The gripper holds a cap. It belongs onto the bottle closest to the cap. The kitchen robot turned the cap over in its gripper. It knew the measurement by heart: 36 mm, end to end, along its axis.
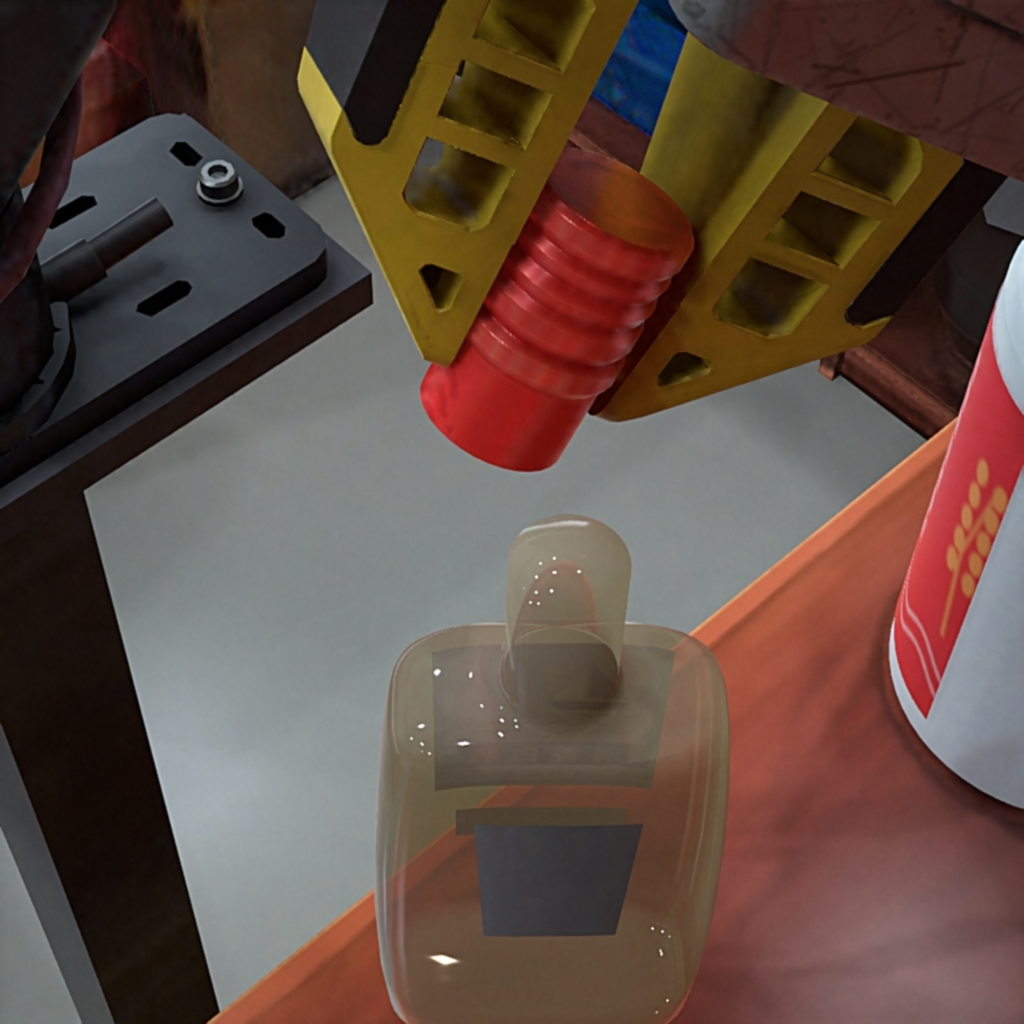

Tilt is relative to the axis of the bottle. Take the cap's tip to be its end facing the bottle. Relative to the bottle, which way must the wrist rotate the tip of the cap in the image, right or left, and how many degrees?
Right, 23.6 degrees

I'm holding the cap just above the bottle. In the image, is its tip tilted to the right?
No
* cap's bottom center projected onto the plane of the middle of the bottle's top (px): (486, 582)
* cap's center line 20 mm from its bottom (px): (557, 303)
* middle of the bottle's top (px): (569, 564)
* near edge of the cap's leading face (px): (495, 469)
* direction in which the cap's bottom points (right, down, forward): [-0.43, 0.72, 0.54]

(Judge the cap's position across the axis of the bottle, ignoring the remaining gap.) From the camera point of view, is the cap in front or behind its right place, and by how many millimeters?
In front, 4 mm
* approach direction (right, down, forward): [-0.02, 0.59, 0.81]

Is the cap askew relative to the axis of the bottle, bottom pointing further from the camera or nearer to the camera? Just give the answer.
nearer

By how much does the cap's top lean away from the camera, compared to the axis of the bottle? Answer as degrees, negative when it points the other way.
+17.7
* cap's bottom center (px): (489, 421)
